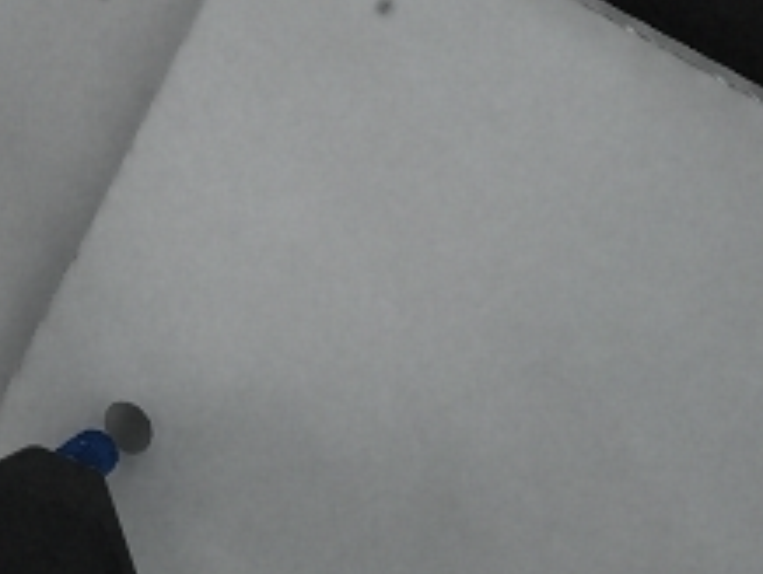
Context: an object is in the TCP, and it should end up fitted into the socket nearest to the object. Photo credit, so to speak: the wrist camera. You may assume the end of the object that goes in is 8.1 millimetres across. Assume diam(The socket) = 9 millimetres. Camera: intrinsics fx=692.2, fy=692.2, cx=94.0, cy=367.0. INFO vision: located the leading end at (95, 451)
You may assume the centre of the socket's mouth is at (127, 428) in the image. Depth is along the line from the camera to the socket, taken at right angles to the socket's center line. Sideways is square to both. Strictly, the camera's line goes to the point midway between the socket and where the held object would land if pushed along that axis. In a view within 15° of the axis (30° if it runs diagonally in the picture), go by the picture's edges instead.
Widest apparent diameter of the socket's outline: 56 px
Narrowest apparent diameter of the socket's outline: 43 px
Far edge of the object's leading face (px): (78, 463)
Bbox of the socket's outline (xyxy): [103, 402, 151, 453]
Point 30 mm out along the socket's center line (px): (6, 512)
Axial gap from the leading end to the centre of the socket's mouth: 2.6 mm
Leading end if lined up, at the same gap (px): (118, 434)
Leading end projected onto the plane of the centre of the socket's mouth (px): (104, 445)
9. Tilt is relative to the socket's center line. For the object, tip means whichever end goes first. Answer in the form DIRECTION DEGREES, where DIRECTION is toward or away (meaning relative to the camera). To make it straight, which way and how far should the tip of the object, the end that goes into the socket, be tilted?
toward 10.7
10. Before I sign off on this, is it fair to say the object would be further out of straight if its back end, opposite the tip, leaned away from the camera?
No
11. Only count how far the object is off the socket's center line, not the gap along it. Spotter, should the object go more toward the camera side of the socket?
Yes
